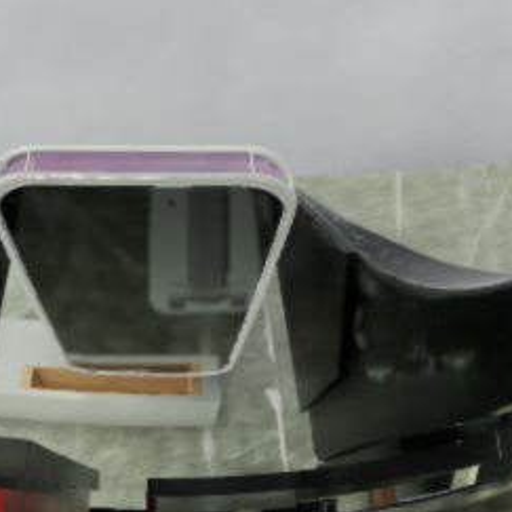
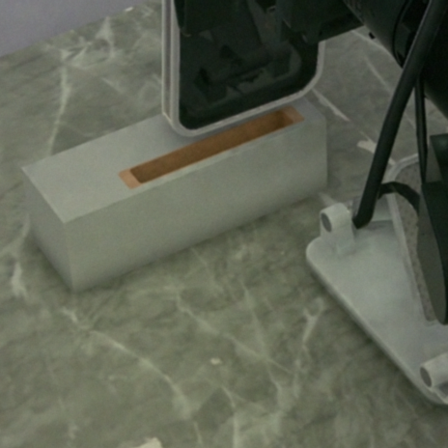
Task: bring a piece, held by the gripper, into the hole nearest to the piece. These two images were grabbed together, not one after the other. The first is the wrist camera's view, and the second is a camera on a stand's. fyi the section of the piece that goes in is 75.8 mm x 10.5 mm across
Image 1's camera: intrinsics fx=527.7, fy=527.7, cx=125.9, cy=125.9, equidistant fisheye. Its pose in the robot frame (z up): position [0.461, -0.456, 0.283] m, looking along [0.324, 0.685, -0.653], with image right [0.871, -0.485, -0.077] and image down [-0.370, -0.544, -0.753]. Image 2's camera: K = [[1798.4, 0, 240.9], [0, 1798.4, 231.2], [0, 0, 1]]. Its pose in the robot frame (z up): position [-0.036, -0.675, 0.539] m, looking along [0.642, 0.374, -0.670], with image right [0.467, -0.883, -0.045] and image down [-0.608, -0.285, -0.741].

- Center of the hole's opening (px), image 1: (109, 381)
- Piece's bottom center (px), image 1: (148, 366)
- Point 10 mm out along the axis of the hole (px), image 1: (107, 374)
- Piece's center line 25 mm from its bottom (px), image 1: (147, 349)
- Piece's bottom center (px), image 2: (242, 111)
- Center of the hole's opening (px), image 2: (212, 146)
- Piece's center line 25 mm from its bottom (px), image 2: (244, 67)
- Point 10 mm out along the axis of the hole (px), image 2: (211, 128)
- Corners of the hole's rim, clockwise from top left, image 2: (128, 169), (281, 109), (294, 122), (140, 184)
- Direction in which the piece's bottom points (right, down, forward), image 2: [-0.04, 0.69, 0.72]
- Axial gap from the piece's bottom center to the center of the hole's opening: 7.9 mm
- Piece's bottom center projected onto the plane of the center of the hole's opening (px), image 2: (243, 125)
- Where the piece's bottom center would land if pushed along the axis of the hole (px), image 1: (149, 372)
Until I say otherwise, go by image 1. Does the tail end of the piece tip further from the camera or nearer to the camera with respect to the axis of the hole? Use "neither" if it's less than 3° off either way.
Nearer
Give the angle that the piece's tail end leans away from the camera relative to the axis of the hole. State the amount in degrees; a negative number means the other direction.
-6
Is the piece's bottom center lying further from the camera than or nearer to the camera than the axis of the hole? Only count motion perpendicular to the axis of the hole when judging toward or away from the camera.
Further
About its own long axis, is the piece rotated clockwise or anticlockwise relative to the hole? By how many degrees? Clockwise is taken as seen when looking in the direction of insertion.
0°
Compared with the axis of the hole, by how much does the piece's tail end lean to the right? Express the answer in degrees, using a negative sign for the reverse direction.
1
